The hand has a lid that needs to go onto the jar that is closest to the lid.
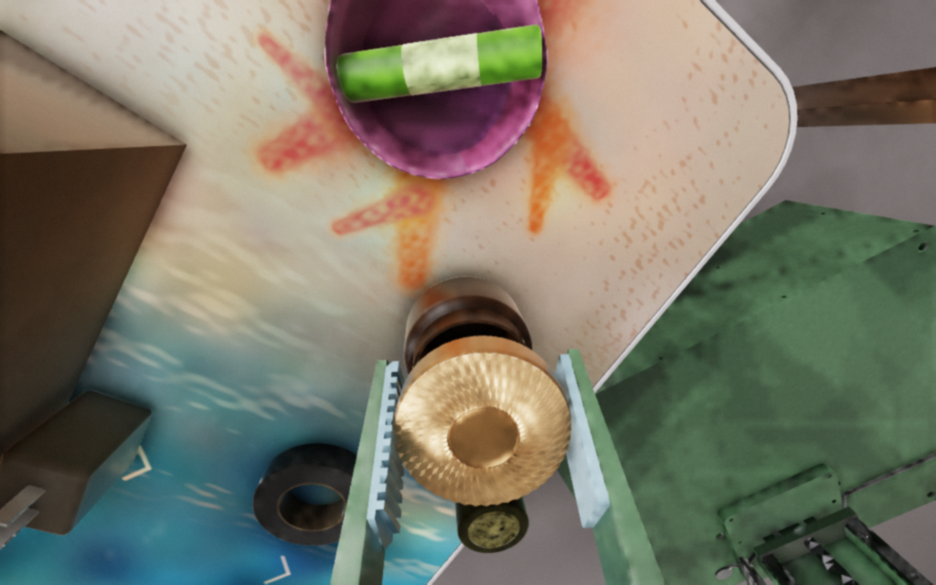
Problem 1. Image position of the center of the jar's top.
(472, 373)
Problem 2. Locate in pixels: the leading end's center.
(481, 411)
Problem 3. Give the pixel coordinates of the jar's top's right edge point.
(531, 361)
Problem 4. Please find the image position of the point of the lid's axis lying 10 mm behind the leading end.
(482, 430)
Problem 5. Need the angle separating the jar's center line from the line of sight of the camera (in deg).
34.8
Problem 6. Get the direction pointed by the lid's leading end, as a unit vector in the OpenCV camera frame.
[-0.02, -0.27, 0.96]
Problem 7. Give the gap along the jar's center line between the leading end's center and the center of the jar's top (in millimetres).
22
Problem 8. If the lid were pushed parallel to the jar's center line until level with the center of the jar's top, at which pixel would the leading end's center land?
(473, 373)
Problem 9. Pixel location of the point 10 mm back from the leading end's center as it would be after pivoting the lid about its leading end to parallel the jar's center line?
(485, 433)
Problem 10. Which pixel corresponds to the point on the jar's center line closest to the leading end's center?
(480, 412)
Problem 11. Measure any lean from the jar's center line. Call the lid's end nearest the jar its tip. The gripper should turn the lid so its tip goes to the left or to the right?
So the tip goes to the left.
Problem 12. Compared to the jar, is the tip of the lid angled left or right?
Right.
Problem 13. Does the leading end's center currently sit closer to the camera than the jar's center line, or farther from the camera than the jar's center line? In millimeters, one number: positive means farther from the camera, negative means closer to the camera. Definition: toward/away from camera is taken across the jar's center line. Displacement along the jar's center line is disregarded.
0
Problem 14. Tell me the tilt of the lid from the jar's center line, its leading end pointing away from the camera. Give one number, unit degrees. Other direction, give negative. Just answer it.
7.1
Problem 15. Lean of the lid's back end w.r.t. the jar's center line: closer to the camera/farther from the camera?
Closer
